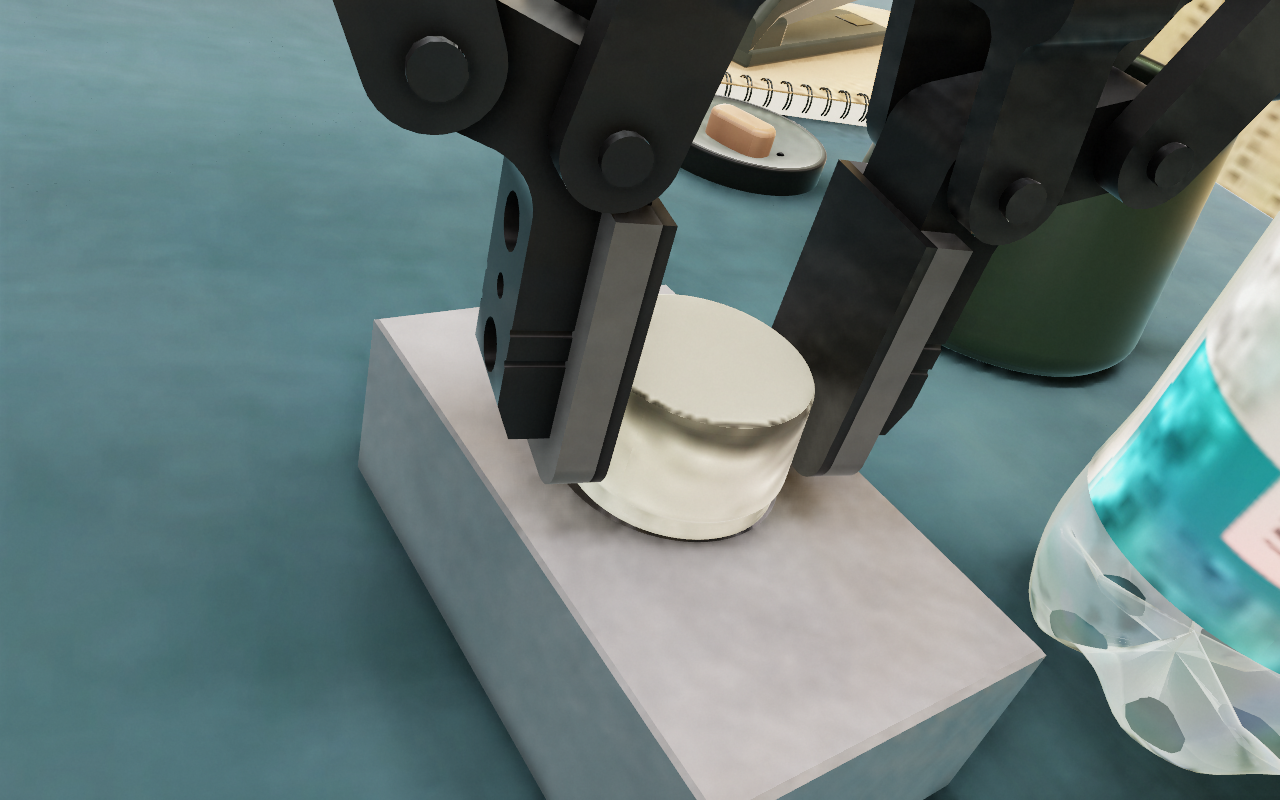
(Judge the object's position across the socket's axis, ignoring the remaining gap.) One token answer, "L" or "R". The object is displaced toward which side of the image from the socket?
R
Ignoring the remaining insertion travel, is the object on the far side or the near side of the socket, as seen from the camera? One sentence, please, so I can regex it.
It is on the near side.
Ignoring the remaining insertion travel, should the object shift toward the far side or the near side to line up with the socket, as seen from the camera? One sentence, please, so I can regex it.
It should shift toward the far side.
